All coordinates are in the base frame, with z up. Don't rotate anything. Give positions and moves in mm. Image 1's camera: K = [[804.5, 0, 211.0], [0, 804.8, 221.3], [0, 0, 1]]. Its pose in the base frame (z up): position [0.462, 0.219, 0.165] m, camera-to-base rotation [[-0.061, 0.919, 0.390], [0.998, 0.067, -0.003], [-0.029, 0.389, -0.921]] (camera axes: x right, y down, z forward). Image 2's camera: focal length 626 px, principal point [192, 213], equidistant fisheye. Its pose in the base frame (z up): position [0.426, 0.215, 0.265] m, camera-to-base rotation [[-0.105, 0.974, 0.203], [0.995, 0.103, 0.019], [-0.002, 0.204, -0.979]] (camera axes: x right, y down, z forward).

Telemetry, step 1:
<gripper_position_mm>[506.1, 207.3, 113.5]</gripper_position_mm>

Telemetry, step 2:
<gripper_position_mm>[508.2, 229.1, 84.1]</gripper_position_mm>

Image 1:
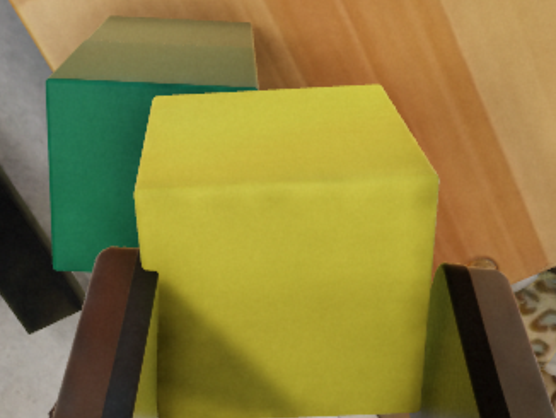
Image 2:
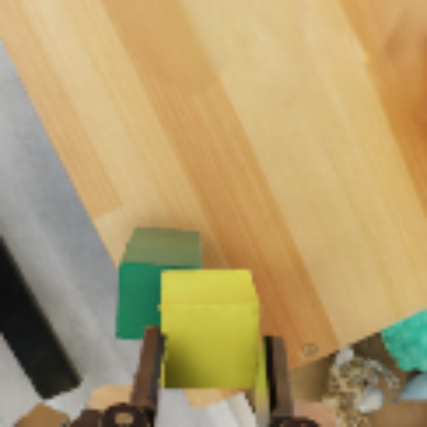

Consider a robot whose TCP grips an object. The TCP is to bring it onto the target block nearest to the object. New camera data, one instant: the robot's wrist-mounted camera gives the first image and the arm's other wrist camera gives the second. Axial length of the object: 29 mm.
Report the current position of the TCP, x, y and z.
[508.2, 229.1, 84.1]

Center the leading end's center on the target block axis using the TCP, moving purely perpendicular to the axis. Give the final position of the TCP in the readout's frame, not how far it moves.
[510.1, 212.6, 84.1]

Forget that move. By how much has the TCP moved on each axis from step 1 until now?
[2.1, 21.8, -29.4]
